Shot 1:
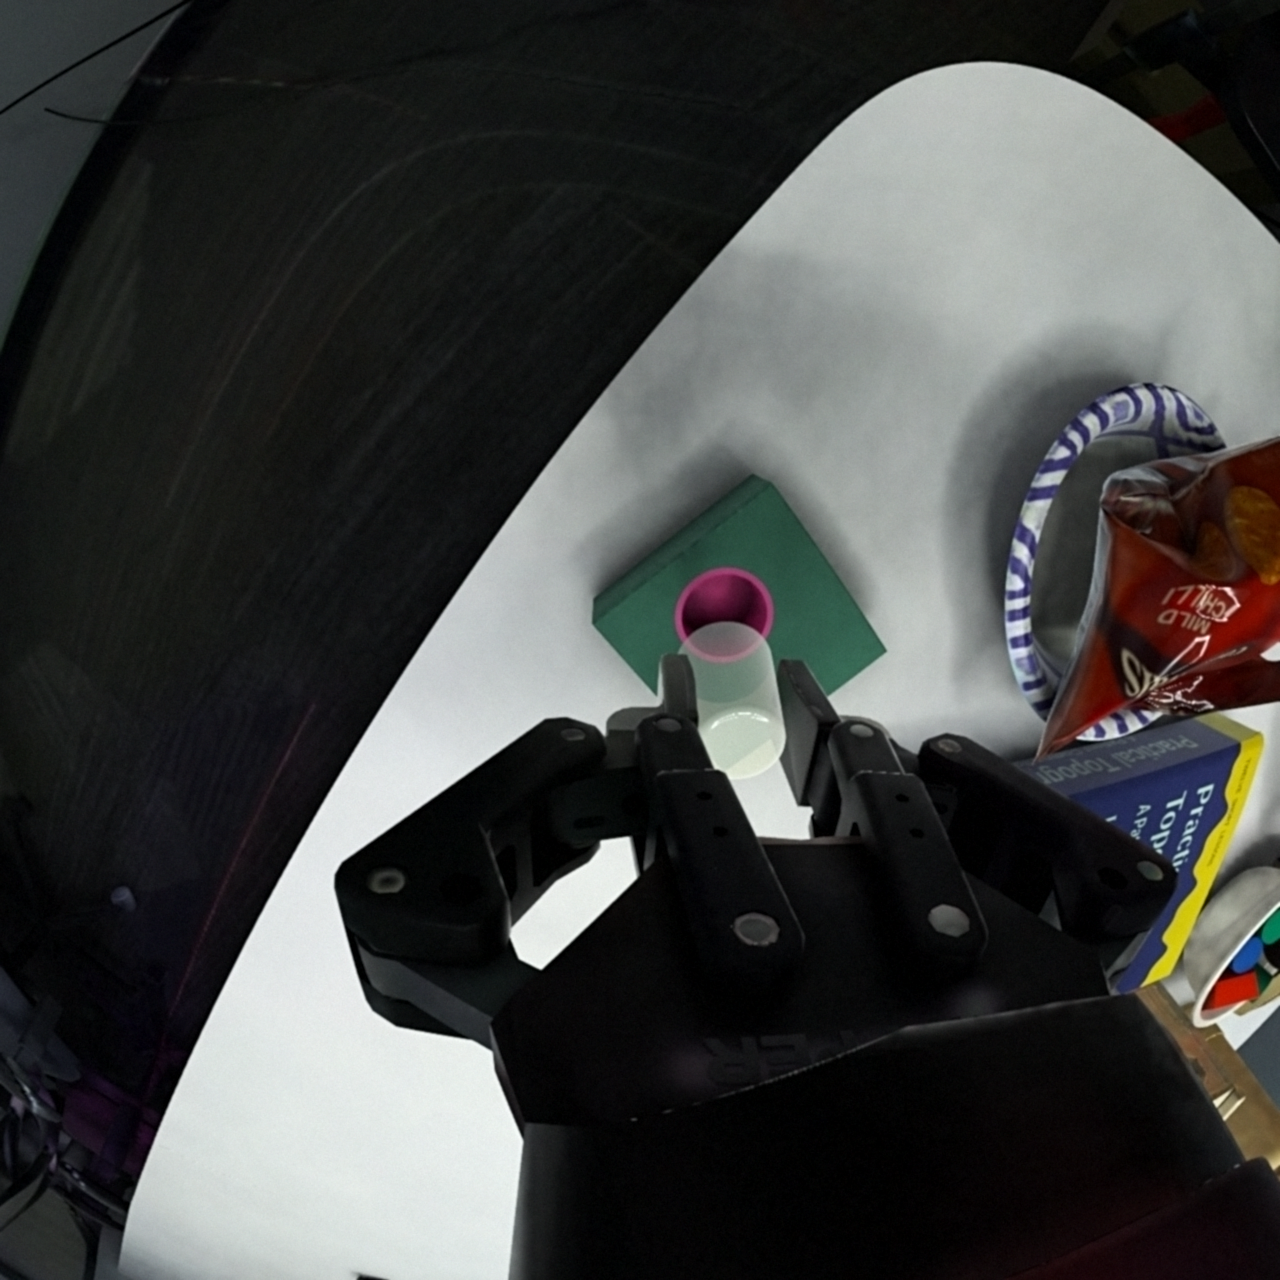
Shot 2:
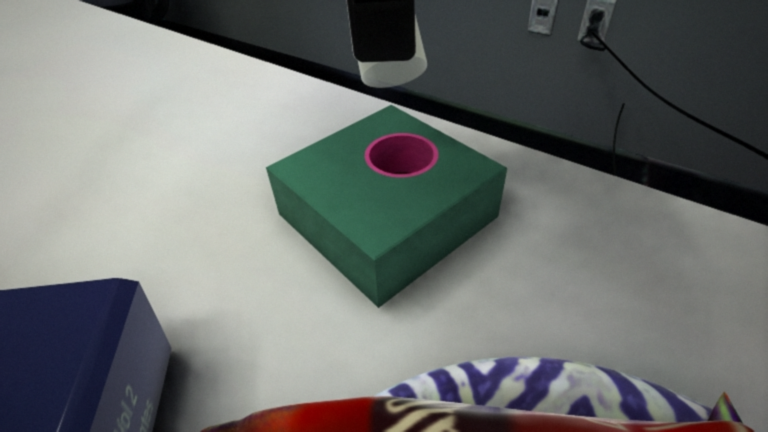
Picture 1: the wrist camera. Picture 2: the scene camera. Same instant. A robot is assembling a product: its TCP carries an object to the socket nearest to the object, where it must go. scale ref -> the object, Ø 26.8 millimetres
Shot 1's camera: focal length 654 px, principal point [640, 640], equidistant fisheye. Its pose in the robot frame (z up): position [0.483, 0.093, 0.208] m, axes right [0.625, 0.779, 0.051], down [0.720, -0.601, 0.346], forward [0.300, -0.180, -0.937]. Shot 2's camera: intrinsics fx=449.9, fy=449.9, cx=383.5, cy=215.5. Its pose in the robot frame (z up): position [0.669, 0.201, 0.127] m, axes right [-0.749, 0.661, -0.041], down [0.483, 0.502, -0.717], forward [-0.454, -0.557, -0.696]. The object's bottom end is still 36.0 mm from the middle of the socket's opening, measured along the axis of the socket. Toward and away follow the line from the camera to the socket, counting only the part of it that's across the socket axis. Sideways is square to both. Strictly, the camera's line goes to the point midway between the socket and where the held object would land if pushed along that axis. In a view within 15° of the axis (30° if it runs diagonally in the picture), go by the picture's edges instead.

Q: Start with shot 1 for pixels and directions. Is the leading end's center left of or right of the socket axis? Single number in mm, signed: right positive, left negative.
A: -6.7

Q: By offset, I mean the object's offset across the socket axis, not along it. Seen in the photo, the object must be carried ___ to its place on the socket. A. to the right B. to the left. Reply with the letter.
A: A

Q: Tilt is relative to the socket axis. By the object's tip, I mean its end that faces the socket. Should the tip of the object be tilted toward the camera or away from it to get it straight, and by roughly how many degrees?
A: Away from the camera, 8.0°

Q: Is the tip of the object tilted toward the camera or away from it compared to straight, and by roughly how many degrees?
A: Toward the camera, 8.0°

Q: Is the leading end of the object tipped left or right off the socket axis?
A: Right

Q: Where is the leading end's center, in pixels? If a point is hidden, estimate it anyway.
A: [723, 663]

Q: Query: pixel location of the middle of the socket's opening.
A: [724, 616]

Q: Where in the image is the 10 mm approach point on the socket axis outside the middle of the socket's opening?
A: [730, 626]

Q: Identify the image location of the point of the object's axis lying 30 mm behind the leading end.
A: [737, 731]

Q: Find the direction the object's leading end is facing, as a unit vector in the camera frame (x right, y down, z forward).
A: [0.00, -0.51, 0.86]

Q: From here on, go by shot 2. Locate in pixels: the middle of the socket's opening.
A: [401, 153]

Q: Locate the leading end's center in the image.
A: [394, 71]

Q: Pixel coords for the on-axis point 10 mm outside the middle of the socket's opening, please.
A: [401, 134]

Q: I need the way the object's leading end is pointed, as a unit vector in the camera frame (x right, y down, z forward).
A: [0.22, 0.73, 0.65]

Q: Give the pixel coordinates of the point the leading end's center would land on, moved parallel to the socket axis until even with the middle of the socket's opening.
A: [396, 145]

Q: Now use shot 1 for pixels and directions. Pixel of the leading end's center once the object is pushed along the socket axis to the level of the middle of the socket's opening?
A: [705, 622]
